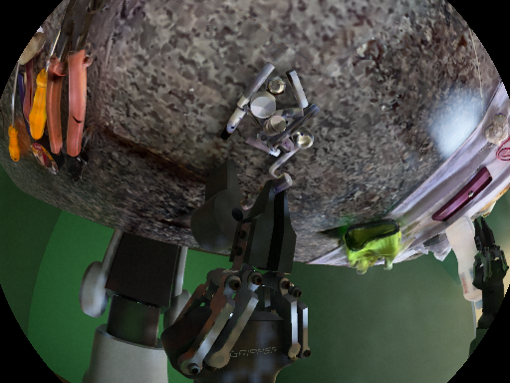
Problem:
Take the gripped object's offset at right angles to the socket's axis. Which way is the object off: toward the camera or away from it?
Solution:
Away from the camera, 3.4 mm.
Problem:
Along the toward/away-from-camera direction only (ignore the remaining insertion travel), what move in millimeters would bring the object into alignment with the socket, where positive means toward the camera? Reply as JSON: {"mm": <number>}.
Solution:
{"mm": 3.4}
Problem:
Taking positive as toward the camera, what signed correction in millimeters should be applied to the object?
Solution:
+3.4 mm
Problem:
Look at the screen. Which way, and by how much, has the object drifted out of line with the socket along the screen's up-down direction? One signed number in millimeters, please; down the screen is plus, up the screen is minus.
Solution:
-4.8 mm
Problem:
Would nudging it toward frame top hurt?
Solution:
Yes
